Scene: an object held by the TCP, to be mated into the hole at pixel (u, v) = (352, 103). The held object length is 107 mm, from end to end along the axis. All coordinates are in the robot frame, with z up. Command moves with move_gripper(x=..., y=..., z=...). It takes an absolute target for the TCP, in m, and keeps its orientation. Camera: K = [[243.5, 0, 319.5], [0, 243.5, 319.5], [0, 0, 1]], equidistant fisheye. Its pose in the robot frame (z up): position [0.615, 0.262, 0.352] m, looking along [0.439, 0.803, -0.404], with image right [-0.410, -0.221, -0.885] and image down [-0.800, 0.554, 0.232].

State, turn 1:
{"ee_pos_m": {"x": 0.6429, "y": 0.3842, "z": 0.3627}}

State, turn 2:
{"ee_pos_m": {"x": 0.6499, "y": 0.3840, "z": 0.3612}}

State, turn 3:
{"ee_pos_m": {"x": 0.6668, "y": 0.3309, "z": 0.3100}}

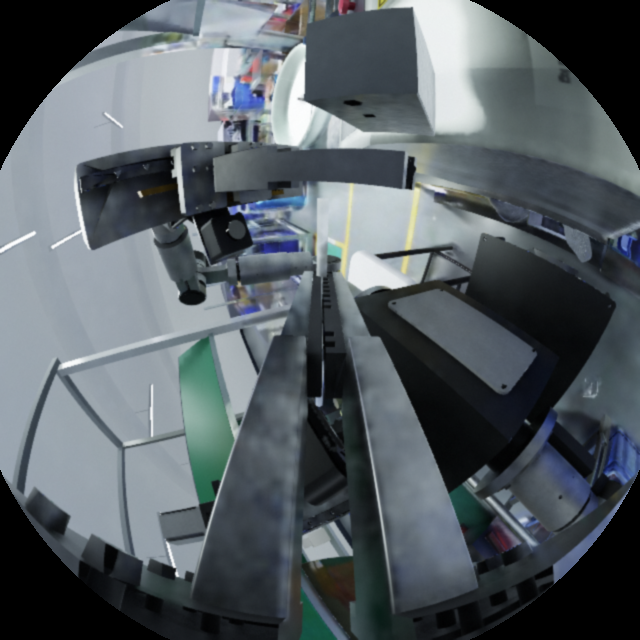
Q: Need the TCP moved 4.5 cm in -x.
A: move_gripper(x=0.6218, y=0.3309, z=0.3100)

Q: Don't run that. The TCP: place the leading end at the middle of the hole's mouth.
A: move_gripper(x=0.6786, y=0.2979, z=0.3020)
